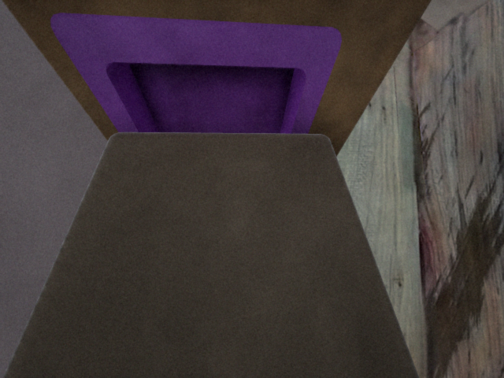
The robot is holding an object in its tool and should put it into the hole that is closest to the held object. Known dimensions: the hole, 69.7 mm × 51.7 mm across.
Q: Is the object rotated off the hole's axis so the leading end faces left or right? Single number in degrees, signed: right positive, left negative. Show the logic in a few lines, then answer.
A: Leading end at [230, 197]
30 mm back along its center line: [230, 284]
If it were straight, that would be at [230, 284]
The difference has a component of 0.5 px right
At about 3.39 px/mm, that's 0.5 / 3.39 = 0.1 mm
Its tail end leans asin(0.1 / 30) = 0° that way
Answer: 0
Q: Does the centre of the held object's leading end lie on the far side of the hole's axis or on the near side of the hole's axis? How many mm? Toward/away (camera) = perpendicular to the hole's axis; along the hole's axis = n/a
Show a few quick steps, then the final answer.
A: Leading end at [230, 197], hole at [221, 161]
Gap along the axis ≈ 14.5 mm
Pushed straight in, it lands at [230, 168]
Its miss has a component of 6.8 px to the far side
Scale that way ≈ 1.62 px/mm
Offset = 6.8 / 1.62 = 4.2 mm
Answer: Far side, 4.2 mm
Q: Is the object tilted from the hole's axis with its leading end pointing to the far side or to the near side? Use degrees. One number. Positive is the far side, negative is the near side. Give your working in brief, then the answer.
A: Leading end at [230, 197]
30 mm back along its center line: [230, 284]
If it were straight, that would be at [230, 284]
The difference has a component of 1.3 px to the far side
At about 0.51 px/mm, that's 1.3 / 0.51 = 2.5 mm
Its tail end leans asin(2.5 / 30) = 5° that way, so its leading end points to the near side
Answer: -5
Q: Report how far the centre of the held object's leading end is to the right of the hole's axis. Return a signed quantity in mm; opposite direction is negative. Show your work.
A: Leading end at [230, 197], hole at [221, 161]
Gap along the axis ≈ 14.5 mm
Pushed straight in, it lands at [230, 168]
Its miss has a component of 9.1 px right
Scale that way ≈ 2.41 px/mm
Offset = 9.1 / 2.41 = 3.8 mm
Answer: 3.8
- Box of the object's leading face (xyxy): [109, 127, 329, 227]
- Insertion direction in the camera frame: [-0.07, -0.82, 0.57]
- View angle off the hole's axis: 47°
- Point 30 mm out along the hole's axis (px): [218, 231]
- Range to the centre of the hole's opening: 7.6 cm
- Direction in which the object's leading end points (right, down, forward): [-0.06, -0.87, 0.49]
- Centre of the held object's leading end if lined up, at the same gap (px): [220, 190]
